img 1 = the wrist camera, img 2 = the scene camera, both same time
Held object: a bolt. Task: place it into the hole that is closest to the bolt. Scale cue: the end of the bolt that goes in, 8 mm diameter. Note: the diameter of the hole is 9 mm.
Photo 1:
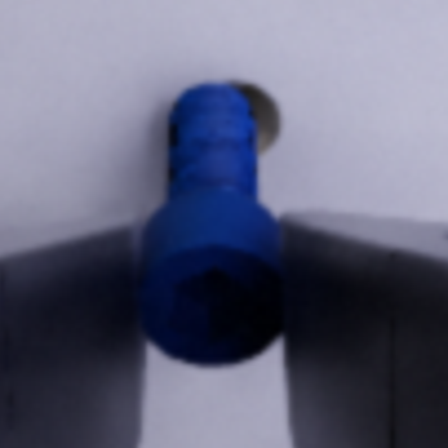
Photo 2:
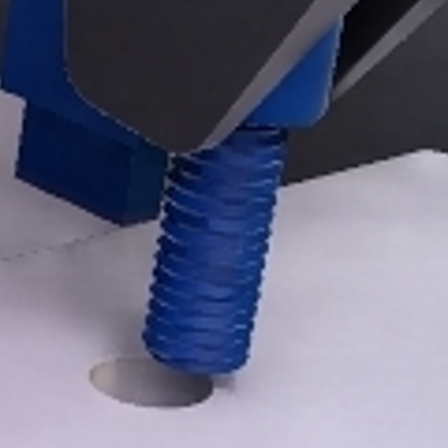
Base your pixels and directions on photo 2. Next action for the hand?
Move the bolt 3 mm left and 1 mm to the near side. Then slide it straight in.
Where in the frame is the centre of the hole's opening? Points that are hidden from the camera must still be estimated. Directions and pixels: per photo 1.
(232, 123)
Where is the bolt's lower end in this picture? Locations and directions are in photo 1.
(211, 119)
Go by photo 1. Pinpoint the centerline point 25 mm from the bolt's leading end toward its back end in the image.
(212, 281)
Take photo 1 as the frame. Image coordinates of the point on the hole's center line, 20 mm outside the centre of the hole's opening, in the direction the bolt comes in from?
(233, 246)
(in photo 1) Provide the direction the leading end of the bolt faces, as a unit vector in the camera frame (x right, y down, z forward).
[0.02, -0.47, 0.88]
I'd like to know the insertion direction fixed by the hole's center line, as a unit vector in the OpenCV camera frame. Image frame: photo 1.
[0.03, -0.47, 0.88]
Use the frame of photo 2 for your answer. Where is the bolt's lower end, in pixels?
(195, 350)
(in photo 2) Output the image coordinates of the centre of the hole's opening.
(151, 380)
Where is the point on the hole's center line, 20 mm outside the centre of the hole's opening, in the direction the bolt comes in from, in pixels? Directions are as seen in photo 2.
(193, 133)
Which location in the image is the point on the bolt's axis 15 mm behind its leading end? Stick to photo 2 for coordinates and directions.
(226, 167)
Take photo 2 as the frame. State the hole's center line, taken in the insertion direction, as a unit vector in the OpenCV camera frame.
[-0.24, 0.92, 0.30]
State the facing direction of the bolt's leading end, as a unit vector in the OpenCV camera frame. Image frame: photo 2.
[-0.24, 0.92, 0.31]
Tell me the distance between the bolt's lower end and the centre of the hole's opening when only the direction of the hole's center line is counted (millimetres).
3 mm
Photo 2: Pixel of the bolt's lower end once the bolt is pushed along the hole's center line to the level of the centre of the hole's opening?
(189, 381)
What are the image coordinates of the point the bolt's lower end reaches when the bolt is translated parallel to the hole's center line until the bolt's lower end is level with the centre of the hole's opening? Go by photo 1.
(212, 104)
